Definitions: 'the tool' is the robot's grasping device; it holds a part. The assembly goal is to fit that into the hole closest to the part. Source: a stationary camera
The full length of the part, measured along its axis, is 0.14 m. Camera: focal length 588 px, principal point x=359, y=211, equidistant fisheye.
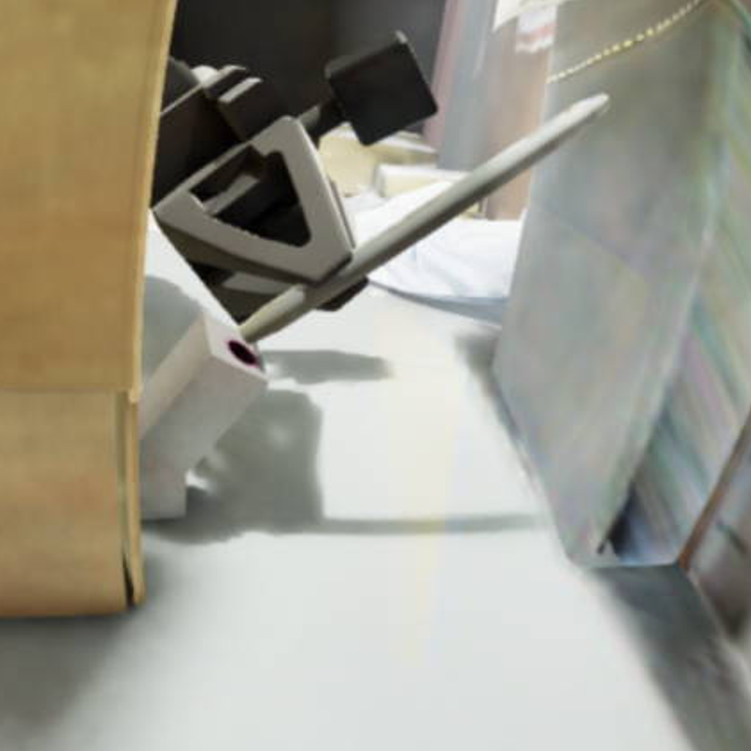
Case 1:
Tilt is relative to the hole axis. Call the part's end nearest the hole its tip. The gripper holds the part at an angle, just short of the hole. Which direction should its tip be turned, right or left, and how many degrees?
Right, 17 degrees
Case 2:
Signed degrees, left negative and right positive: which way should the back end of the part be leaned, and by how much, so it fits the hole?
-17°
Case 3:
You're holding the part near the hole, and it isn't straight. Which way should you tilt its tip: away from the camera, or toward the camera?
away
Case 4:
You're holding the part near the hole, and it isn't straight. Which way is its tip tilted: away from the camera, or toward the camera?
toward
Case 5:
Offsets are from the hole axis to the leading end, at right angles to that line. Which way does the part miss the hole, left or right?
left
